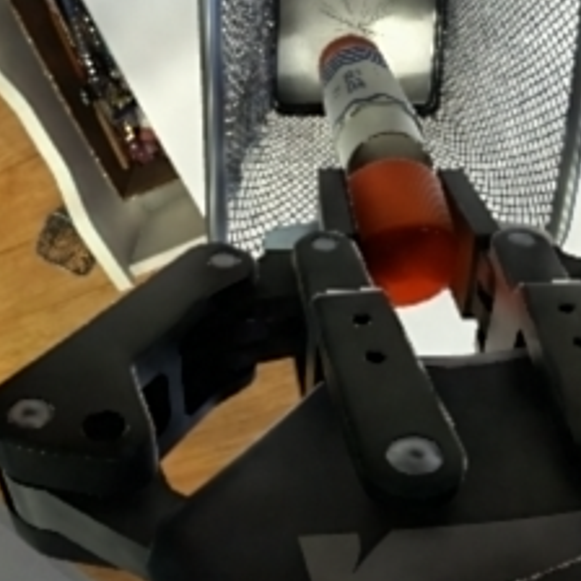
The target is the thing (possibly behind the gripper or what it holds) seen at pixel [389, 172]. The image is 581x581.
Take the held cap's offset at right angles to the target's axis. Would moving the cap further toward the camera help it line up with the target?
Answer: Yes
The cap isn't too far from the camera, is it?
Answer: Yes, it is.
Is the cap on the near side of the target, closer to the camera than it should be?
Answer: No
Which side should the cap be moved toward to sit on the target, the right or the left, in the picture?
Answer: right
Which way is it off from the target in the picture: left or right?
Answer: Left
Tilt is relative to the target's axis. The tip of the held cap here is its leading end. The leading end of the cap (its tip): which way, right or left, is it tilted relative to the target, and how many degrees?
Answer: Right, 4°
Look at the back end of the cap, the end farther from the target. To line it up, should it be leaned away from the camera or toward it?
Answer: Toward it
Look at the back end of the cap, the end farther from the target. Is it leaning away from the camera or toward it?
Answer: Away
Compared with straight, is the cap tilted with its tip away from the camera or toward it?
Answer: It's tilted with its tip toward the camera.
